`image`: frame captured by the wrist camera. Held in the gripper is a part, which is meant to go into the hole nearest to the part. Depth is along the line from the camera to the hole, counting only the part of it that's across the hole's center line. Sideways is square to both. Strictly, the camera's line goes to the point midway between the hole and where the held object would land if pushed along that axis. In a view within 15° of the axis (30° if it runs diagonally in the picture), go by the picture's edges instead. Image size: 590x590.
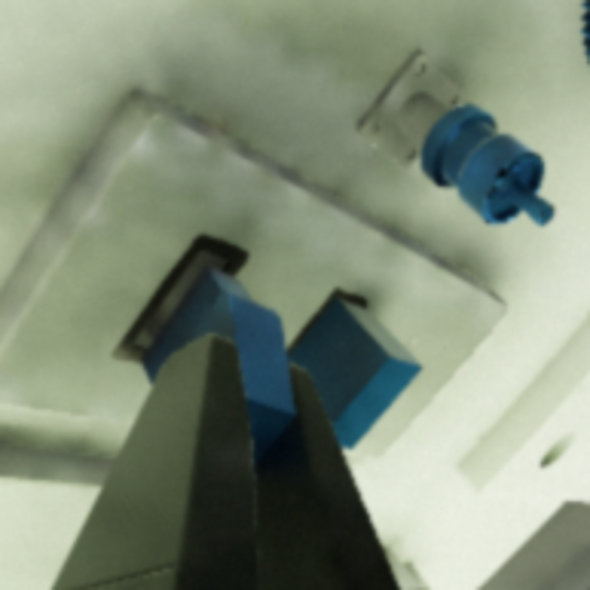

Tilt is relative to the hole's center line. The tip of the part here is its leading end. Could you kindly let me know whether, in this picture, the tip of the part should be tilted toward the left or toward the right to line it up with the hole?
The tip should be tilted toward the left.
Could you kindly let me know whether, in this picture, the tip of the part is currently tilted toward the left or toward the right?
The tip is tilted toward the right.
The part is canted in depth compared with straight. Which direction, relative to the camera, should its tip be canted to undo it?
Toward the camera
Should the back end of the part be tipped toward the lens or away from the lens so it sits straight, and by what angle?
Away from the lens, 12°
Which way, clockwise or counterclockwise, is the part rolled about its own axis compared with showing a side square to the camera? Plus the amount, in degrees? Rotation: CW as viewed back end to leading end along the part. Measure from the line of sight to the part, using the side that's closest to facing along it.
34° counterclockwise
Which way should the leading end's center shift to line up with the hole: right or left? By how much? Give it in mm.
0.5 mm right
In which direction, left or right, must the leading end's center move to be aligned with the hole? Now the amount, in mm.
0.5 mm right
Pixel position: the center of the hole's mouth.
x=181, y=304
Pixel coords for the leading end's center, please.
x=189, y=320
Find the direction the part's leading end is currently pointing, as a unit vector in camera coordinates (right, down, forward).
[-0.36, -0.57, 0.74]
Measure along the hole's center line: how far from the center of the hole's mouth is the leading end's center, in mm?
3.8 mm
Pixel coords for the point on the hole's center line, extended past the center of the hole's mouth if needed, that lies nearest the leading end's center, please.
x=192, y=319
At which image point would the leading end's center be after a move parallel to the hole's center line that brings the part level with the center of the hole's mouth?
x=177, y=305
